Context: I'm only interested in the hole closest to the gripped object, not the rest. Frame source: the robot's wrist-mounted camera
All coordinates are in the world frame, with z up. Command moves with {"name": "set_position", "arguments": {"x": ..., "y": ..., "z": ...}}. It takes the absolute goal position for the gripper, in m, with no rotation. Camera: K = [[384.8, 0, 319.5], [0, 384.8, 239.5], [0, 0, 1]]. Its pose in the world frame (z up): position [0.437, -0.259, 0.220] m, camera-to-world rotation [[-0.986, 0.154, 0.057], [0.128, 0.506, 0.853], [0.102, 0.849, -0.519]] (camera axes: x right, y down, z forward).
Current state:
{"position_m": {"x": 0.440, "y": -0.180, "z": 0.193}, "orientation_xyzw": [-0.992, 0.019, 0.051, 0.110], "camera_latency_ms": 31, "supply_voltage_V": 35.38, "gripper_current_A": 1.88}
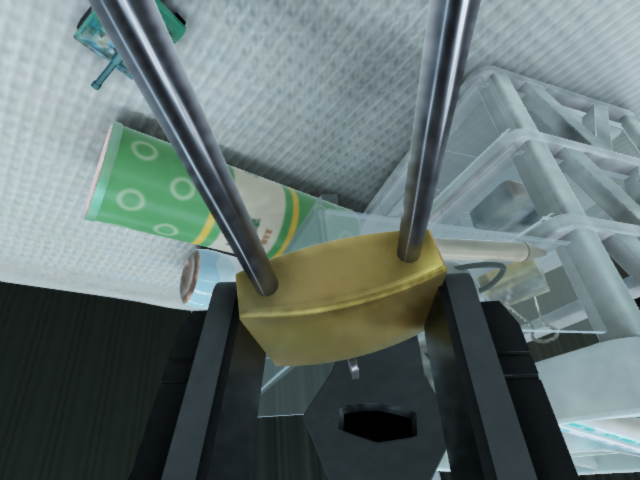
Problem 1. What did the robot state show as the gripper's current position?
{"x": 0.440, "y": -0.180, "z": 0.193}
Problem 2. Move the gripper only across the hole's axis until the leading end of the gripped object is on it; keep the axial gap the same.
{"name": "set_position", "arguments": {"x": 0.434, "y": -0.180, "z": 0.201}}
